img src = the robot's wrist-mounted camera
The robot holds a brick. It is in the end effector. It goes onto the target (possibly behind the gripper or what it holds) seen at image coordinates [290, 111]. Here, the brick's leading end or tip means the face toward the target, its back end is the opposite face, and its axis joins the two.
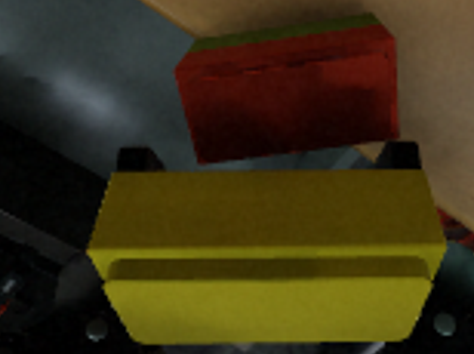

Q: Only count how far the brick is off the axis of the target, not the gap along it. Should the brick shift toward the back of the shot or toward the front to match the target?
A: Toward the front

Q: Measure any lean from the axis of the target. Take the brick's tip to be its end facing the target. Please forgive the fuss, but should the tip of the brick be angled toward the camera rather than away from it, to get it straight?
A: No

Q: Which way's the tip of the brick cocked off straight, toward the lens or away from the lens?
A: Toward

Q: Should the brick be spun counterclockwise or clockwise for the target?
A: Counterclockwise

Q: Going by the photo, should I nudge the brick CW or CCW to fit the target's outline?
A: Nudge it 8° CCW.

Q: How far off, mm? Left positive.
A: 4 mm

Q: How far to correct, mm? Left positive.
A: -4 mm

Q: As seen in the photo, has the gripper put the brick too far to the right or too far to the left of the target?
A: It has put it too far to the left.
